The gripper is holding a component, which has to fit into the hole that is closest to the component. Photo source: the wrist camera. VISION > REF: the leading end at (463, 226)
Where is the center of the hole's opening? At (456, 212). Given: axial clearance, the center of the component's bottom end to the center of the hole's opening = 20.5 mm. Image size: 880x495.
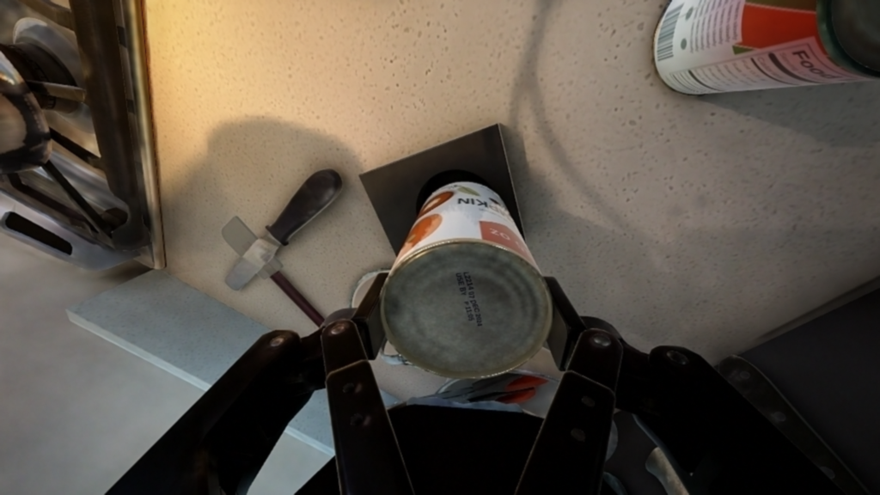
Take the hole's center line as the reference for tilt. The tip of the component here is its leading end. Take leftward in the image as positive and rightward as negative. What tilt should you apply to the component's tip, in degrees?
-6°
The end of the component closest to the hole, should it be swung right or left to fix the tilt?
It should be swung right.
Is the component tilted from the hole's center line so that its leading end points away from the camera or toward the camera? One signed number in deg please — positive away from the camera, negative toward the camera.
5
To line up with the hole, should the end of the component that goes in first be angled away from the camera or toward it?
toward
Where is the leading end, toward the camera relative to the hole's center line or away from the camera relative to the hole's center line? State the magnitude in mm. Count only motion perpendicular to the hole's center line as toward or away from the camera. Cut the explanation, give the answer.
Away, 1.0 mm
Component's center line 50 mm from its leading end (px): (463, 254)
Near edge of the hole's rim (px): (471, 172)
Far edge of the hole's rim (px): (443, 246)
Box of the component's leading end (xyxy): [418, 181, 509, 265]
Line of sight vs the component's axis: 21 deg
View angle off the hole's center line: 22 deg
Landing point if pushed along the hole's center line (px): (466, 217)
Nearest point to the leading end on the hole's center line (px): (452, 221)
